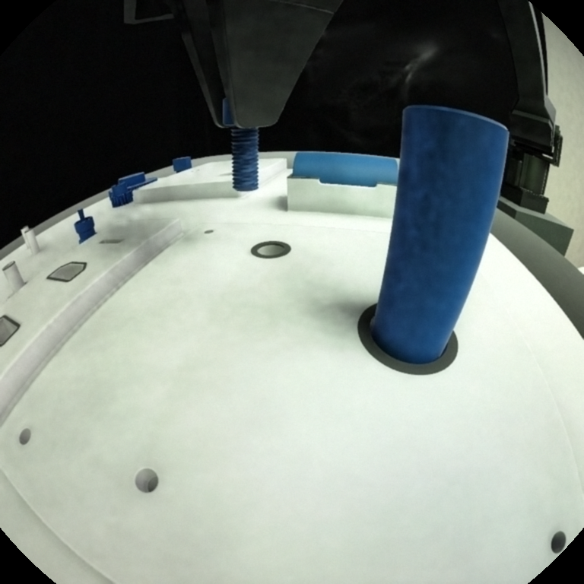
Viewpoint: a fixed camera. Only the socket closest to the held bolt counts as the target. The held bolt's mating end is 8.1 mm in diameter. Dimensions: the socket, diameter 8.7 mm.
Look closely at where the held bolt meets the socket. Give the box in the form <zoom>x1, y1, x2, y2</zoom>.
<zoom>130, 60, 360, 290</zoom>
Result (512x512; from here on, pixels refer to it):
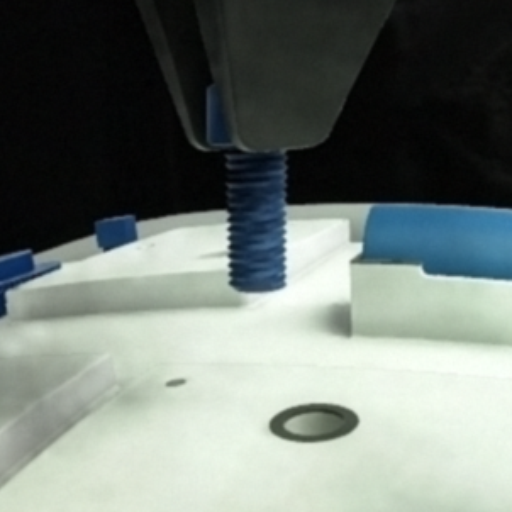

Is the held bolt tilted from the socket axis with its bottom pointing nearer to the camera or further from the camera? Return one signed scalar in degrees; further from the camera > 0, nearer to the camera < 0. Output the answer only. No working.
5

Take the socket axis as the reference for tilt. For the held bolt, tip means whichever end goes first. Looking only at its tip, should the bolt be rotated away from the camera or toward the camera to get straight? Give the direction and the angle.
Toward the camera, 5°

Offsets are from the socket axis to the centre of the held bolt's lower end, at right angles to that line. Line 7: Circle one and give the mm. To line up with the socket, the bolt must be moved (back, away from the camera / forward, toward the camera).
Forward, toward the camera, 7 mm

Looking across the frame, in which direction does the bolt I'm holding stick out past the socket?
To the left.

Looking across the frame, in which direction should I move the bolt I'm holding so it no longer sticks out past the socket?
To the right.

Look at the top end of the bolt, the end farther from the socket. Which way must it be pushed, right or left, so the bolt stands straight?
Left
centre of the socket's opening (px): (314, 421)
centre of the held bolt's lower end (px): (257, 285)
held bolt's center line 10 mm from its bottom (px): (256, 216)
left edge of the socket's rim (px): (282, 424)
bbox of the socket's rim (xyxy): [282, 408, 344, 435]
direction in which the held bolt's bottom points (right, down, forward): [-0.05, 0.78, 0.63]
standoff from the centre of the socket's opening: 19 mm
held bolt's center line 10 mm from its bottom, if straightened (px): (252, 216)
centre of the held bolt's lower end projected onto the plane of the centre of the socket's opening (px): (268, 405)
